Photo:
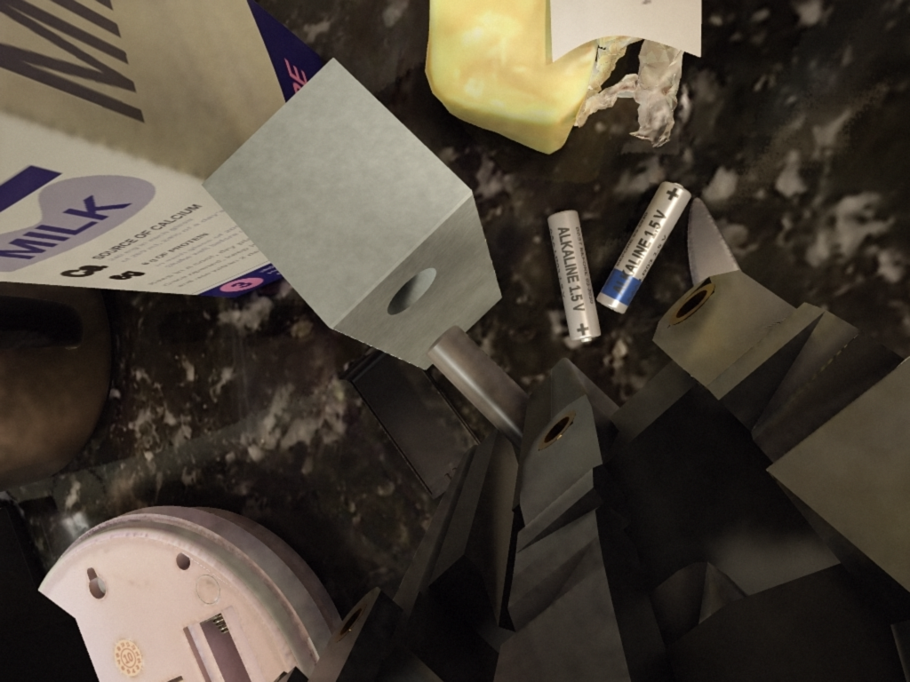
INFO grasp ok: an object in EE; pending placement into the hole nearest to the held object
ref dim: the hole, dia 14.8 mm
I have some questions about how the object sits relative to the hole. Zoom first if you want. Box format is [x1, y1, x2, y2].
[280, 230, 540, 490]
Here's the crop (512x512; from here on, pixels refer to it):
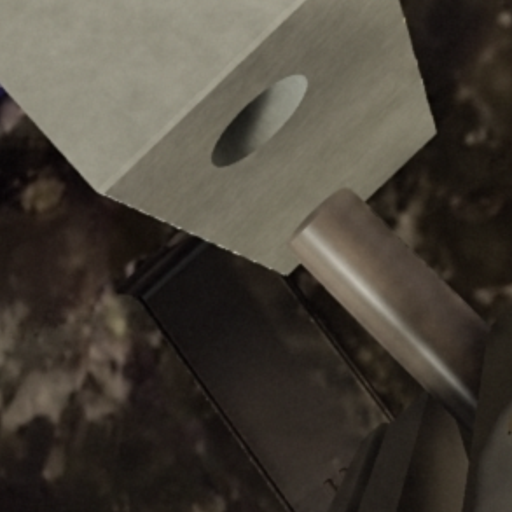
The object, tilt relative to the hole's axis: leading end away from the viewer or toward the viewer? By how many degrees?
5° toward
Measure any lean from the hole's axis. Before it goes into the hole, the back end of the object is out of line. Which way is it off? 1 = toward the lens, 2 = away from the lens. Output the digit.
2
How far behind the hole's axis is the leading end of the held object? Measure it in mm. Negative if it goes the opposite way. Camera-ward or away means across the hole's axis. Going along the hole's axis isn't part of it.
2.8
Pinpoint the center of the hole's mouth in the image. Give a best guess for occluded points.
(260, 121)
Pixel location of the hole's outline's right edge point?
(306, 77)
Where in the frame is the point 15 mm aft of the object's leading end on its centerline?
(405, 305)
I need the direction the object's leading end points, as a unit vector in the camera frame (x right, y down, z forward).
[-0.70, -0.70, 0.11]
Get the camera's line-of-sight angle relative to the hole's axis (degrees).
72
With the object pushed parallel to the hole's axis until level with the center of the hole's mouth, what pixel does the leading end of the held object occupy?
(247, 143)
